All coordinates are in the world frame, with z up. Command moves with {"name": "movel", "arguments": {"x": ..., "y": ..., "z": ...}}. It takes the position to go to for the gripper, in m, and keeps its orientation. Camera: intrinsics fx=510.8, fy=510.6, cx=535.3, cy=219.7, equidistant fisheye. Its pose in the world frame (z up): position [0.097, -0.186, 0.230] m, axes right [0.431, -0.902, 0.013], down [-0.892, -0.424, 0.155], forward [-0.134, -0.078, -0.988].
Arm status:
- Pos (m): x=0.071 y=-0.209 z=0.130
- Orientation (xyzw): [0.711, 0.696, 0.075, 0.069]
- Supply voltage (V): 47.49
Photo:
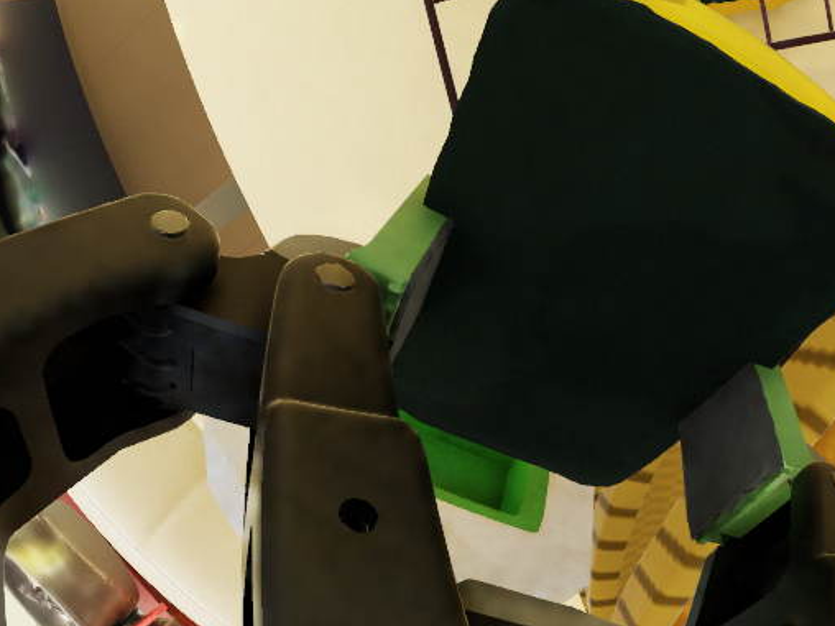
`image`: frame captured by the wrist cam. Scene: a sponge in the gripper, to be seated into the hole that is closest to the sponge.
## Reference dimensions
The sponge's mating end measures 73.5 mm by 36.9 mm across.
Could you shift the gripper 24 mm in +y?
{"name": "movel", "arguments": {"x": 0.071, "y": -0.185, "z": 0.130}}
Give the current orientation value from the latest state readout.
[0.711, 0.696, 0.075, 0.069]
